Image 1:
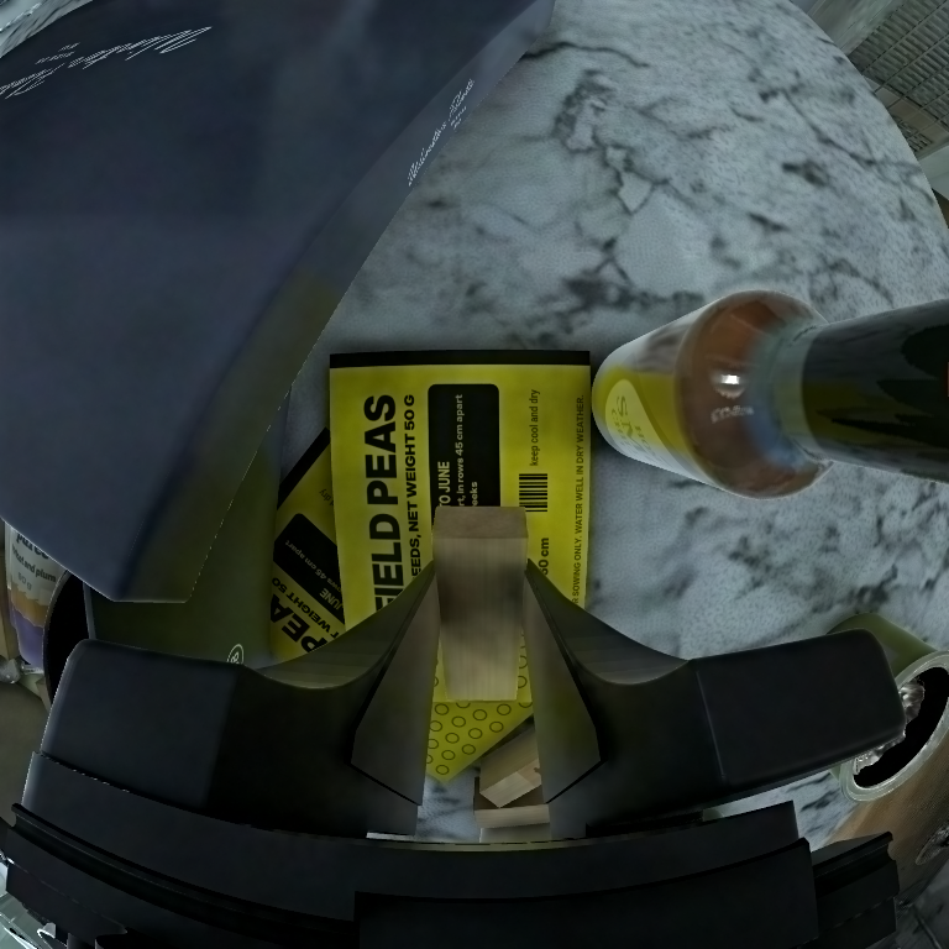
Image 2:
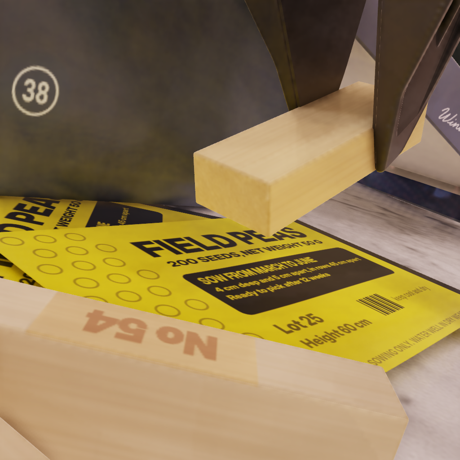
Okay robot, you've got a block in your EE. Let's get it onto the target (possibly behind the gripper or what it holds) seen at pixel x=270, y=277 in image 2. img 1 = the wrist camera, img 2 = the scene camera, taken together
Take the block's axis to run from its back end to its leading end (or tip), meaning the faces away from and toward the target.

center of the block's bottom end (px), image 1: [481, 600]
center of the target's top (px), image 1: [460, 549]
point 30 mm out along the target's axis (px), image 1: [454, 574]
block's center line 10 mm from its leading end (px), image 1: [480, 623]
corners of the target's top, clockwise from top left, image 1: [328, 368], [590, 361], [578, 700], [353, 698]
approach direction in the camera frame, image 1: [0.03, -0.13, 0.99]
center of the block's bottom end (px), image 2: [318, 169]
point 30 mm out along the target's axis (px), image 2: [296, 189]
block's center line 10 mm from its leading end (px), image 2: [321, 137]
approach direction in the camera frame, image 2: [-0.24, 0.93, 0.26]
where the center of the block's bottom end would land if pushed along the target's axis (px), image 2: [282, 291]
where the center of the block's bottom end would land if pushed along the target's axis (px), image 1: [483, 563]
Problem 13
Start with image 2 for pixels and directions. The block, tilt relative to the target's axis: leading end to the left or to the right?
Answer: right
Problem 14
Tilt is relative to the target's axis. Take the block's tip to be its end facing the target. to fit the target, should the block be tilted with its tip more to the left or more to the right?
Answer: left
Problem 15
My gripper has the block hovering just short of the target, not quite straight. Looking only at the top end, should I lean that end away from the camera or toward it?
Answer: Away from the camera.
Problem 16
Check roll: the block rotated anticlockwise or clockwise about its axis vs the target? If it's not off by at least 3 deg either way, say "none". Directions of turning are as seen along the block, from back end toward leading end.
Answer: none
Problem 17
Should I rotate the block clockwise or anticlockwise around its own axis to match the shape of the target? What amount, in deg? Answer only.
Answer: 1 deg anticlockwise
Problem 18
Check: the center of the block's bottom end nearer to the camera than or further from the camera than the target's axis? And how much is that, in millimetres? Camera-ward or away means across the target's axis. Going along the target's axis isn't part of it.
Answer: 9.8 mm nearer
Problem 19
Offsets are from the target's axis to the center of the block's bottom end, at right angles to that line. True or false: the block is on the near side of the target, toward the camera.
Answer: True
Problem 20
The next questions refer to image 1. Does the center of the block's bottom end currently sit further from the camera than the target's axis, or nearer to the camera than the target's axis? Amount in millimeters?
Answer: 4.6 mm further
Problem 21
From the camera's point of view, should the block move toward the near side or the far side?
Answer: Toward the near side.
